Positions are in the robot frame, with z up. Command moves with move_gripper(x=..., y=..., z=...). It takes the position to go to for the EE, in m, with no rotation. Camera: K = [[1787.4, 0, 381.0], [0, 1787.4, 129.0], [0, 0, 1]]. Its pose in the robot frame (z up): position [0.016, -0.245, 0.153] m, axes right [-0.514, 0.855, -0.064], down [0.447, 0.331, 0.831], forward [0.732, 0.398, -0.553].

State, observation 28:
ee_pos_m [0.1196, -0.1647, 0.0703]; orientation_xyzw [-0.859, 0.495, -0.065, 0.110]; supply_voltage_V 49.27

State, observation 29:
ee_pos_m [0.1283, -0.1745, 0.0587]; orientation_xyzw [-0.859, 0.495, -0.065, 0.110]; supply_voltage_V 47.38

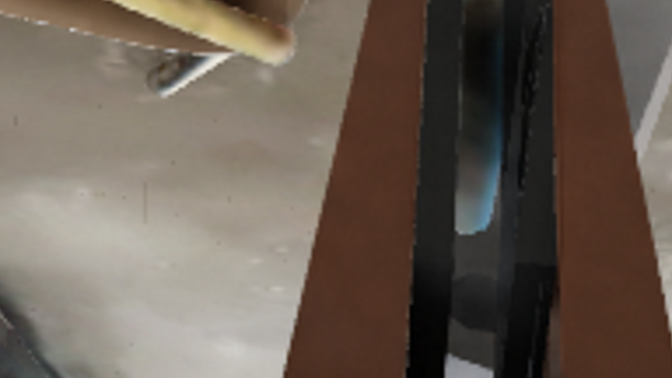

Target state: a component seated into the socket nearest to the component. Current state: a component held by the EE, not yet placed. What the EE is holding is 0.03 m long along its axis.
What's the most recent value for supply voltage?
47.38 V
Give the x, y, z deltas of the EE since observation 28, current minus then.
[0.0087, -0.0098, -0.0116]
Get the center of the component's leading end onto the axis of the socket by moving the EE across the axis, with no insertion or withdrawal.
move_gripper(x=0.1273, y=-0.1728, z=0.0643)
